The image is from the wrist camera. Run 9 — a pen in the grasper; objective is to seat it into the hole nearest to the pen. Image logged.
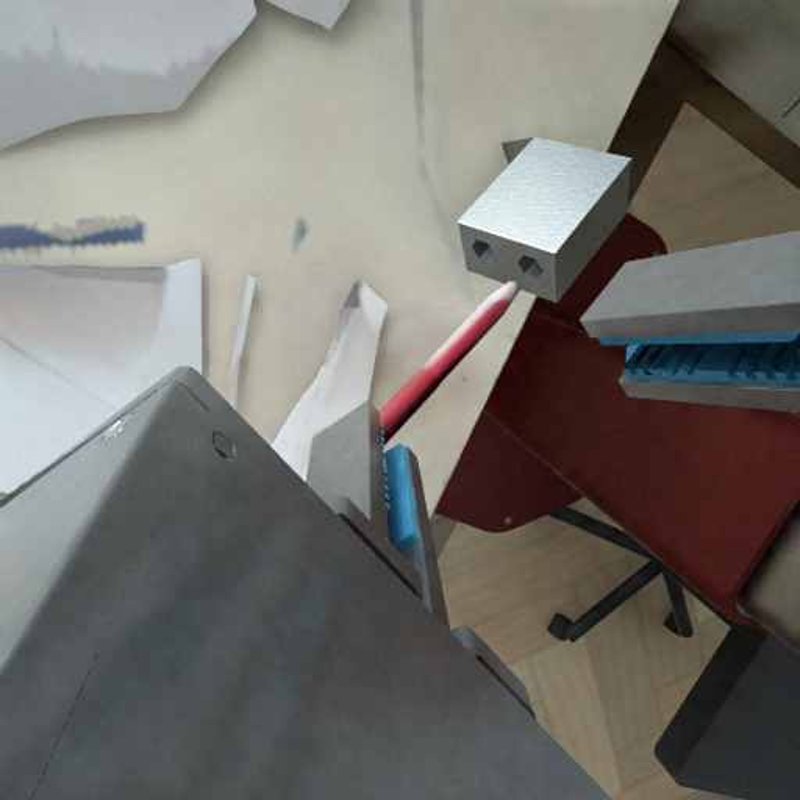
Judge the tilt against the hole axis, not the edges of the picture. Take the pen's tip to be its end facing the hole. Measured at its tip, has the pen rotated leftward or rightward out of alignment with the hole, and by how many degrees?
Rightward, 3°

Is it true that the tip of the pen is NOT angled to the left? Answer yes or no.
yes

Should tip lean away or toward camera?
away

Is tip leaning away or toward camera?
toward
